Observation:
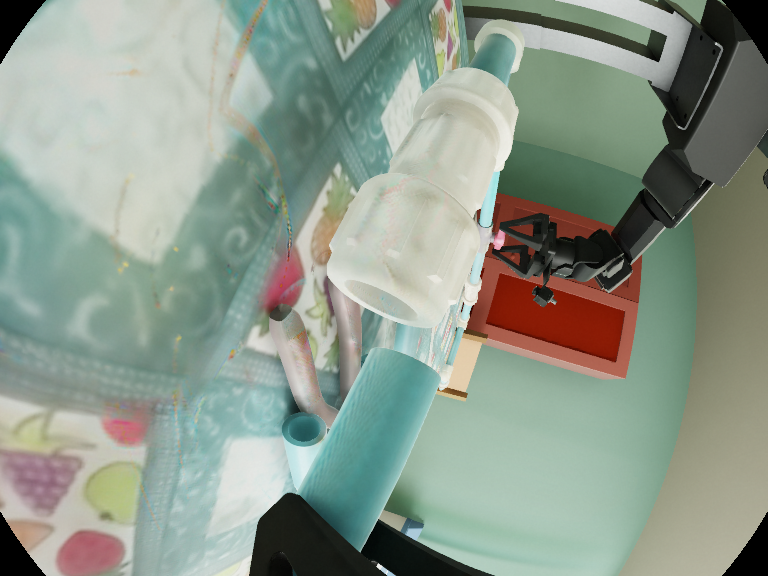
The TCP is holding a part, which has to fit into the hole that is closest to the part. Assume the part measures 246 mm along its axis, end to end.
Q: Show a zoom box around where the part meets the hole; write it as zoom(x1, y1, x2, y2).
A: zoom(240, 180, 570, 510)
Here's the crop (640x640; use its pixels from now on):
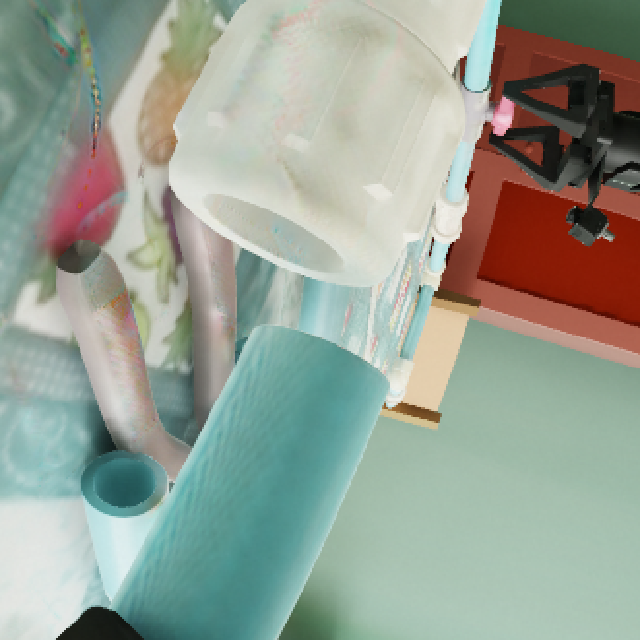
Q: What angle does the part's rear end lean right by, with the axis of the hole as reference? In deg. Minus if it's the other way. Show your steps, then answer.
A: Leading end at (323, 354)
30 mm back along its center line: (230, 549)
If it were straight, that would be at (232, 544)
The difference has a component of 2.9 px left
At about 7.43 px/mm, that's 2.9 / 7.43 = 0.4 mm
Its rear end leans asin(0.4 / 30) = 1° that way, so its leading end points right
Final answer: -1
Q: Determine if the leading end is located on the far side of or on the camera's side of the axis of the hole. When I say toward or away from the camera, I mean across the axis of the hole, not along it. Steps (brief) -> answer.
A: Leading end at (323, 354), hole at (272, 236)
Gap along the axis ≈ 11.7 mm
Pushed straight in, it lands at (356, 280)
Its miss has a component of 4.8 px away from the camera
Scale that way ≈ 1.72 px/mm
Offset = 4.8 / 1.72 = 2.8 mm
Final answer: Far side
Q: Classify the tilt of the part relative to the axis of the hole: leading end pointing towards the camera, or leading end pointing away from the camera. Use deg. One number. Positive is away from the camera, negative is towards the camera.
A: +10
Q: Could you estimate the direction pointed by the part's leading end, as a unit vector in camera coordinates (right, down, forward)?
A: [0.42, -0.79, 0.45]
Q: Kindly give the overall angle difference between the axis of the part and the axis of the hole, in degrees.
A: 10
